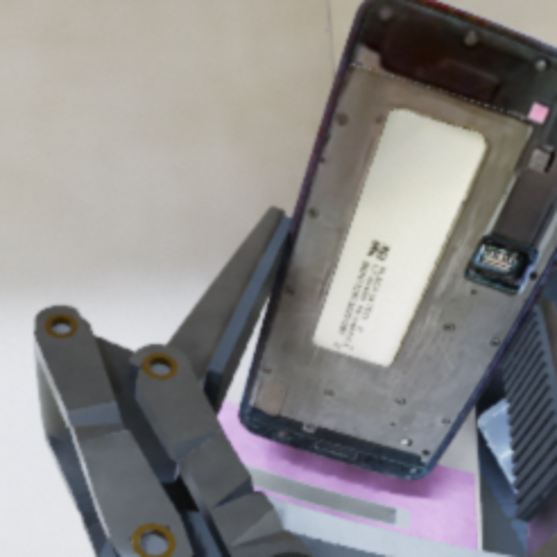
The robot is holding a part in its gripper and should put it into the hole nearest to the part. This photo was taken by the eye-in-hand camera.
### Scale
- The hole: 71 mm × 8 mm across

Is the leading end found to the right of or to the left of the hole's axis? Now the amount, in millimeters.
right, 1.0 mm

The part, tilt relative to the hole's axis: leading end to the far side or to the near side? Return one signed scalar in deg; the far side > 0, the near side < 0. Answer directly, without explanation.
+1

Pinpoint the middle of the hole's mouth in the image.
[308, 493]

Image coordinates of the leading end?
[330, 452]

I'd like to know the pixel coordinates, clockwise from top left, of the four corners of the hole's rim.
[222, 457], [396, 508], [395, 524], [216, 472]

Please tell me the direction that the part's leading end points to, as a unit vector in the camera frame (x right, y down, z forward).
[-0.31, 0.83, 0.47]

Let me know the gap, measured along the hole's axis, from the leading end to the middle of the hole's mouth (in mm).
25.4 mm

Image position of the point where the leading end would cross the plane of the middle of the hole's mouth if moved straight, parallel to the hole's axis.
[312, 491]

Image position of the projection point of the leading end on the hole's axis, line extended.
[326, 455]

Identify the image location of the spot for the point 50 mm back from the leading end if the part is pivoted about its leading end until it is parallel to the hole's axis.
[377, 353]
